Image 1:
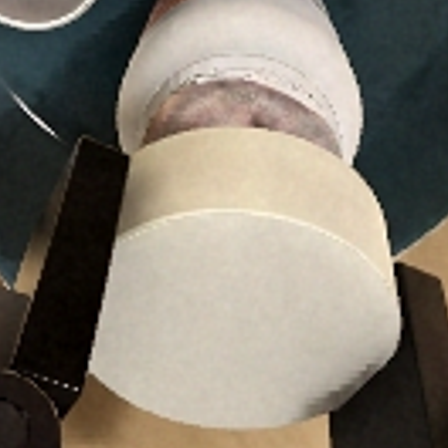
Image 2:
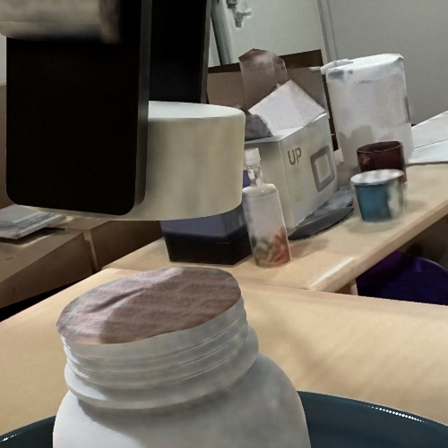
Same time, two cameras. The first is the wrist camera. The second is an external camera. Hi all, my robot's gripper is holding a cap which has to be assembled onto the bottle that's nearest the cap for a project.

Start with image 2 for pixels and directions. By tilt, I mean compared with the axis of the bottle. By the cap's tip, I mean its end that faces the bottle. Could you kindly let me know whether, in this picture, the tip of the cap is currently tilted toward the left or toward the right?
The tip is tilted toward the left.
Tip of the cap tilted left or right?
Left
